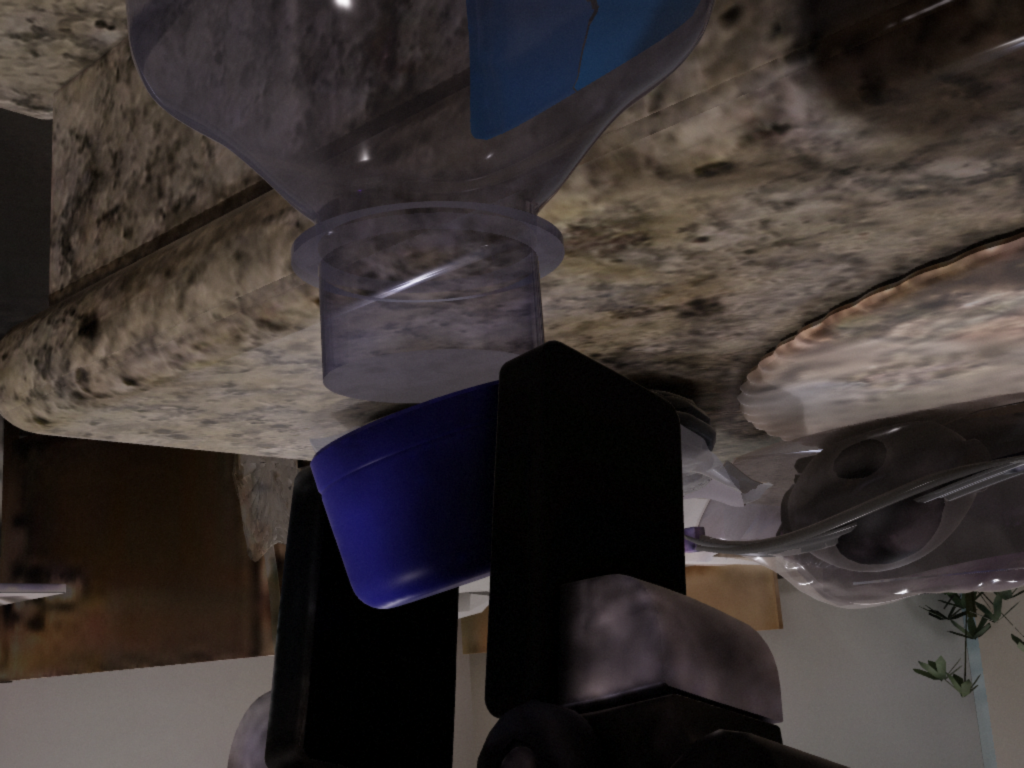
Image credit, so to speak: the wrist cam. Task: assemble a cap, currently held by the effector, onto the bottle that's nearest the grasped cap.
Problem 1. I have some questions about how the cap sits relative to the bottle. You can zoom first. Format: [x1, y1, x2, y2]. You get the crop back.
[190, 270, 580, 660]
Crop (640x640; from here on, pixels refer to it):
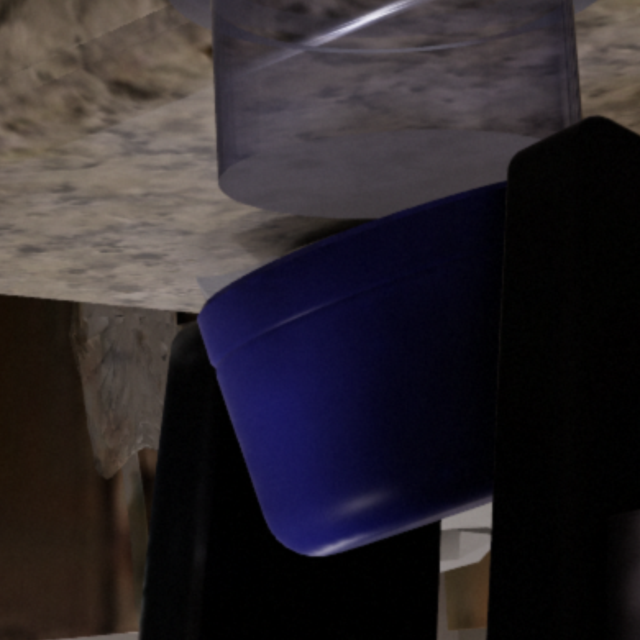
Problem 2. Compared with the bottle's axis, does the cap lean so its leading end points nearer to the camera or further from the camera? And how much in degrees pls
Nearer, 3 degrees
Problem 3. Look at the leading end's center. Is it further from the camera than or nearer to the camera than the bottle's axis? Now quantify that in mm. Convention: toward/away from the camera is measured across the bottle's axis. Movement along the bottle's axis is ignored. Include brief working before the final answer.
Leading end at (409, 244), bottle at (403, 178)
Gap along the axis ≈ 4.9 mm
Pushed straight on, it lands at (405, 176)
Its miss has a component of 1.7 px nearer to the camera
Scale that way ≈ 3.44 px/mm
Offset = 1.7 / 3.44 = 0.5 mm
Answer: Nearer, 0.5 mm
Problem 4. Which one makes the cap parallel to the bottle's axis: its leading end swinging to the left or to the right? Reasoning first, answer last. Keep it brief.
Leading end at (409, 244)
10 mm back along its center line: (455, 380)
If it were straight, that would be at (417, 387)
The difference has a component of 38.7 px to the right
At about 14.58 px/mm, that's 38.7 / 14.58 = 2.7 mm
Its back end leans asin(2.7 / 10) = 16° that way, so its leading end points to the left
Answer: Right
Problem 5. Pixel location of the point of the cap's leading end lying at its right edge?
(618, 175)
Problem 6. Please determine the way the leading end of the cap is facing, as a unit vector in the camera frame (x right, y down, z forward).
[-0.33, -0.93, 0.16]
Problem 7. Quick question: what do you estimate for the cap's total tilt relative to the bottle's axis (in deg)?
16 degrees
